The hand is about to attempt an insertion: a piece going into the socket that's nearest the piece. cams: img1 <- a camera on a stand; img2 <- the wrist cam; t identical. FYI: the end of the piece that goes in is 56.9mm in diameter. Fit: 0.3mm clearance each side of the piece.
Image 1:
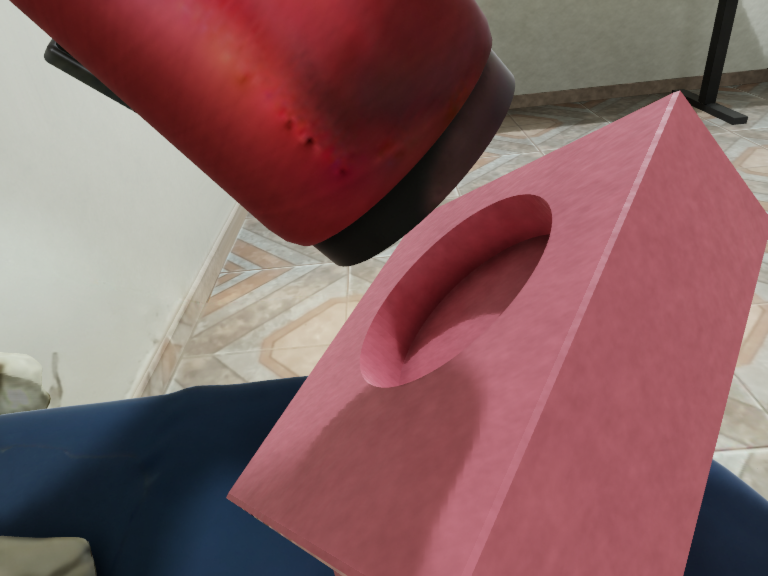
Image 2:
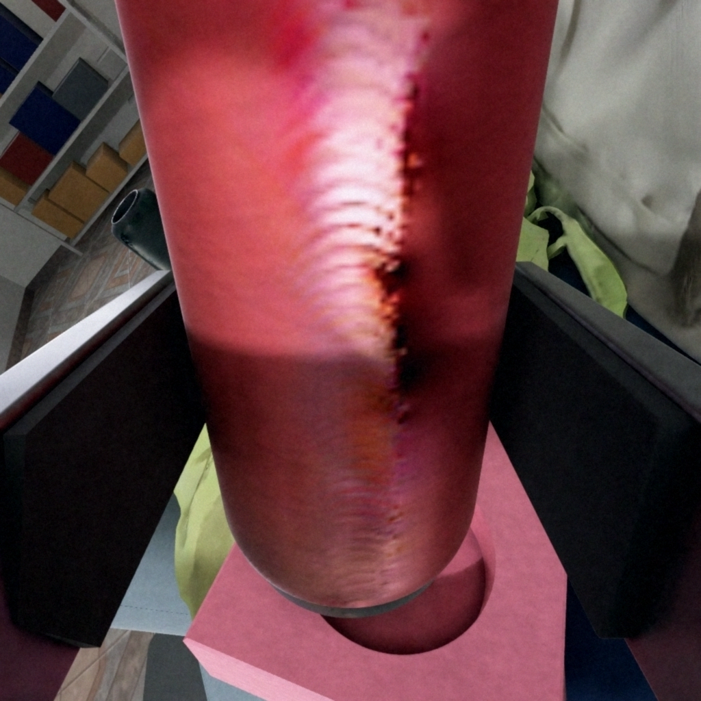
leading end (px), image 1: [413, 167]
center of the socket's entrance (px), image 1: [446, 285]
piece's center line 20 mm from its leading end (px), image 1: [341, 97]
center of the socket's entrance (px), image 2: [395, 542]
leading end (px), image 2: [350, 510]
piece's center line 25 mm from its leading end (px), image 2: [349, 445]
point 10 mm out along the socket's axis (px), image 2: [398, 526]
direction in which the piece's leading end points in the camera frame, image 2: [0.01, 0.77, 0.64]
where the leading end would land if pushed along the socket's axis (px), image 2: [349, 553]
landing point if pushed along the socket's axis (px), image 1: [493, 251]
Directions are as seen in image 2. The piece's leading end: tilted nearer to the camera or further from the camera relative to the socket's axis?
nearer
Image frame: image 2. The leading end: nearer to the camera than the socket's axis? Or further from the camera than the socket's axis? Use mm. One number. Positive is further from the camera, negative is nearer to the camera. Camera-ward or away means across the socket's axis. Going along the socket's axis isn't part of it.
-5.0
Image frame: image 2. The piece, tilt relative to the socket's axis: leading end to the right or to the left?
right
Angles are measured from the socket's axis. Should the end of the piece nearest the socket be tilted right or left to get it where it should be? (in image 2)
left
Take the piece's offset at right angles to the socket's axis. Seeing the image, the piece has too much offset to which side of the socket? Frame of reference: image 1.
The right
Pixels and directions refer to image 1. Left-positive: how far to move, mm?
12.9 mm
